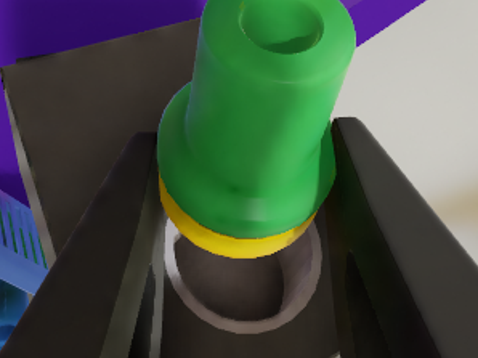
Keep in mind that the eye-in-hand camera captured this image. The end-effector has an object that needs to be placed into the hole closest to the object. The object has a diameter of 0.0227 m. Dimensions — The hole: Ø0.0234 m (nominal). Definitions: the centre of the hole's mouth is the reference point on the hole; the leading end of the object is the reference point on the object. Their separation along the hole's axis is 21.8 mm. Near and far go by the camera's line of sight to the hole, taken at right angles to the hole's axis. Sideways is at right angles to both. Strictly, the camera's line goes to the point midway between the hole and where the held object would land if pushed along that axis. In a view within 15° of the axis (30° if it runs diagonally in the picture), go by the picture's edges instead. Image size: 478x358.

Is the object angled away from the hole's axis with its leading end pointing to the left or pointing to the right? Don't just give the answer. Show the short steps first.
Leading end at (239, 176)
30 mm back along its center line: (278, 29)
If it were straight, that would be at (300, 38)
The difference has a component of 23.7 px to the left
At about 10.2 px/mm, that's 23.7 / 10.2 = 2.3 mm
Its rear end leans asin(2.3 / 30) = 4° that way, so its leading end points to the right
Final answer: Right
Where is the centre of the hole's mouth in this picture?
(244, 243)
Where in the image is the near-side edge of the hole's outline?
(211, 312)
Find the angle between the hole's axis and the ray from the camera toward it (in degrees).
23 deg
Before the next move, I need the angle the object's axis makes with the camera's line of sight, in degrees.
29 deg
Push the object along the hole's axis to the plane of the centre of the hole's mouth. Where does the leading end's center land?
(213, 235)
